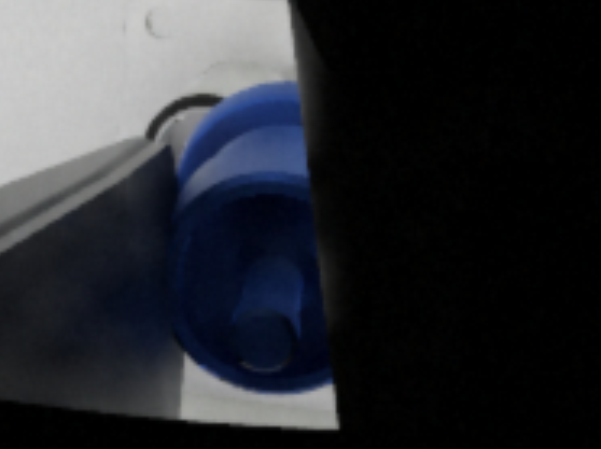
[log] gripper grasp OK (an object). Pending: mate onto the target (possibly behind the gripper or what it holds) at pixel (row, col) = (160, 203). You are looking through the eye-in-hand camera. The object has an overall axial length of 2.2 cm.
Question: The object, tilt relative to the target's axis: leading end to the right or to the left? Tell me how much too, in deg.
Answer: Left, 4 degrees

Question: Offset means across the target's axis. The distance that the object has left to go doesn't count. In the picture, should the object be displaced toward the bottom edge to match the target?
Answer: No

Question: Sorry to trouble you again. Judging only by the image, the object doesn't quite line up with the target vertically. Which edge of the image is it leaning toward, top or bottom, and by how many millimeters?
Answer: Bottom, 1 mm

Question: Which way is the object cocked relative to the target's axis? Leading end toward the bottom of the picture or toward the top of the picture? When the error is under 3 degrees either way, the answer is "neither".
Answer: Up

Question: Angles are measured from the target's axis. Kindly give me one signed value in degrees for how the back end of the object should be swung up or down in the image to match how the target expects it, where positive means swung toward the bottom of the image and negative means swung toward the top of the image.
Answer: -9°

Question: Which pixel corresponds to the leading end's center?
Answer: (291, 189)

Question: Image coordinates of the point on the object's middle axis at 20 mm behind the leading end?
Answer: (266, 323)

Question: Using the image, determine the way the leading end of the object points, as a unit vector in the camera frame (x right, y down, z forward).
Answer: [0.10, -0.17, 0.98]

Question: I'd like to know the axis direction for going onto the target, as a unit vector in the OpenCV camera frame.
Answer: [0.16, -0.01, 0.99]

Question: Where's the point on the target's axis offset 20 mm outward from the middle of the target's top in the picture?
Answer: (141, 231)

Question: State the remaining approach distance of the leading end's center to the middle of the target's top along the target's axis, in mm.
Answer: Unclear when looking along the axis: about 0 to 14 mm. A look from the side would help.

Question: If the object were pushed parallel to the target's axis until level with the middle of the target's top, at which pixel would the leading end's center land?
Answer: (294, 185)
